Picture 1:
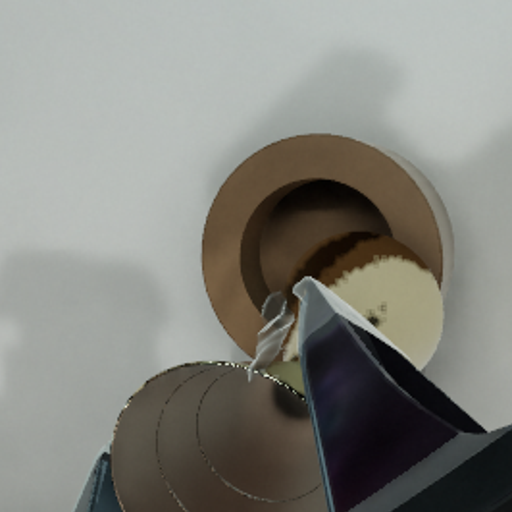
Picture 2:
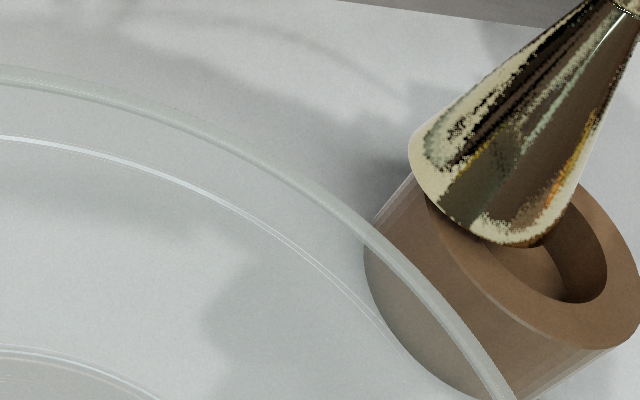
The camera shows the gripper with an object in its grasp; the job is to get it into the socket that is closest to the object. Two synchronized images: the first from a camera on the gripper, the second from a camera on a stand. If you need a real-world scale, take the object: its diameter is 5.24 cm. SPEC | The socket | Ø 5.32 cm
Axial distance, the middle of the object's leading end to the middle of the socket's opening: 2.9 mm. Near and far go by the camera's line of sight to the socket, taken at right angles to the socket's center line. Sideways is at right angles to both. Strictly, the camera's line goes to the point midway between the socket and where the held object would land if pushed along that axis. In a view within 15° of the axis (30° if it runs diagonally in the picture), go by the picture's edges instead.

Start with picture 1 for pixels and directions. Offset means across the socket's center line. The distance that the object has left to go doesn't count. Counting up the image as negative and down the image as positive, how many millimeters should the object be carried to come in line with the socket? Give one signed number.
-21.5 mm
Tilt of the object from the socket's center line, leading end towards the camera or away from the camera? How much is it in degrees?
0°
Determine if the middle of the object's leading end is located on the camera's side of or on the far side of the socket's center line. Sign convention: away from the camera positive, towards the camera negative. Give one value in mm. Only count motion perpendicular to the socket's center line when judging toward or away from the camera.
-5.9
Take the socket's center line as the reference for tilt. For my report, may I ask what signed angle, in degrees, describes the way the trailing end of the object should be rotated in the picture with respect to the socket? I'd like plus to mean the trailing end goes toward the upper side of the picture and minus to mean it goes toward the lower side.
+4°
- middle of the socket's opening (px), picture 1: (316, 260)
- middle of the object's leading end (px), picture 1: (361, 313)
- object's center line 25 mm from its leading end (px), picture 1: (345, 333)
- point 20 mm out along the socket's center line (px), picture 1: (297, 267)
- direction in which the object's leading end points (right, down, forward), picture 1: [0.31, -0.30, 0.90]
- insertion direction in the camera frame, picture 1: [0.35, -0.23, 0.91]
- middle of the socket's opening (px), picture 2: (537, 228)
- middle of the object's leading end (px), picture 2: (483, 181)
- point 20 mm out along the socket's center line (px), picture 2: (581, 188)
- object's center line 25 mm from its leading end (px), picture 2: (530, 122)
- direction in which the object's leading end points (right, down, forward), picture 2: [-0.38, 0.66, 0.65]
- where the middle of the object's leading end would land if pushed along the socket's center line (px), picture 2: (478, 187)
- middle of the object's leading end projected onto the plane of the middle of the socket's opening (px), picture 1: (363, 311)
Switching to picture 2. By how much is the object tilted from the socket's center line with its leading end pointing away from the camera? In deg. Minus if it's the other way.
0
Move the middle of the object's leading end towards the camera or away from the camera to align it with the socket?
away
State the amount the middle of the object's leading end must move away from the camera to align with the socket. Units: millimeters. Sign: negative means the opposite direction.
6.1
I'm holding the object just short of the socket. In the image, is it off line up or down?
up
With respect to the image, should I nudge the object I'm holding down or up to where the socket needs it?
down
